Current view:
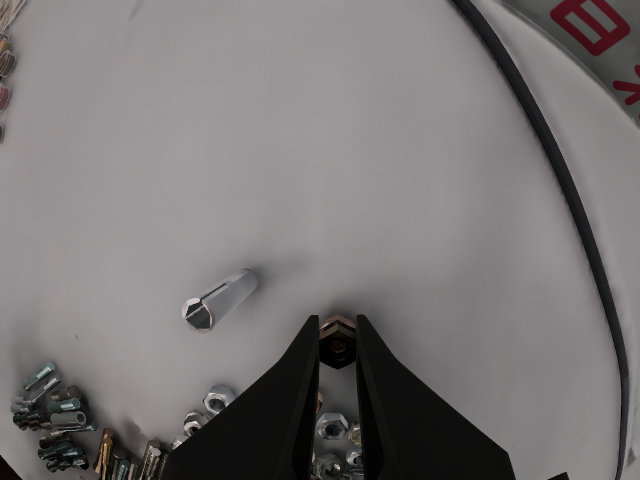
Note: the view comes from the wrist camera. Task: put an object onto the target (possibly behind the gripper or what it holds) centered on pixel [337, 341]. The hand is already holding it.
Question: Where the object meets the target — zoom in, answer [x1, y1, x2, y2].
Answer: [300, 310, 400, 410]
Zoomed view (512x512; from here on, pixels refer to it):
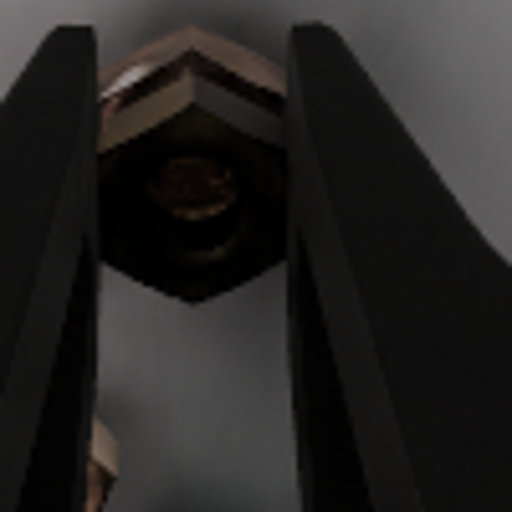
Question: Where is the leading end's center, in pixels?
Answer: x=192, y=171
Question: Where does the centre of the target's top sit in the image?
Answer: x=193, y=159
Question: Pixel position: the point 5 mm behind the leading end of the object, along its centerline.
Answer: x=193, y=198
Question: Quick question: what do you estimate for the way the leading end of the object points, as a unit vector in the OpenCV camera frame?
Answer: [0.05, -0.08, 1.00]
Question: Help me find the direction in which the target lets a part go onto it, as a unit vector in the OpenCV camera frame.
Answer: [0.05, -0.08, 1.00]
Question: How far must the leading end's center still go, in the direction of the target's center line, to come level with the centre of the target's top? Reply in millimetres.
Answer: 1.3 mm
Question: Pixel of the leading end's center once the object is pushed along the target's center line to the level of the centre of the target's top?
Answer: x=192, y=164
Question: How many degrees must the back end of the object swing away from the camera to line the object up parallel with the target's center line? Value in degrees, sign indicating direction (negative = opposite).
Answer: 0
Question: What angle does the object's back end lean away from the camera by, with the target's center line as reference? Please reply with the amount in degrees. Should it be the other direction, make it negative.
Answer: 0
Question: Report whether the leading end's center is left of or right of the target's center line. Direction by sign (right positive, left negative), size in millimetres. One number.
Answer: 0.0
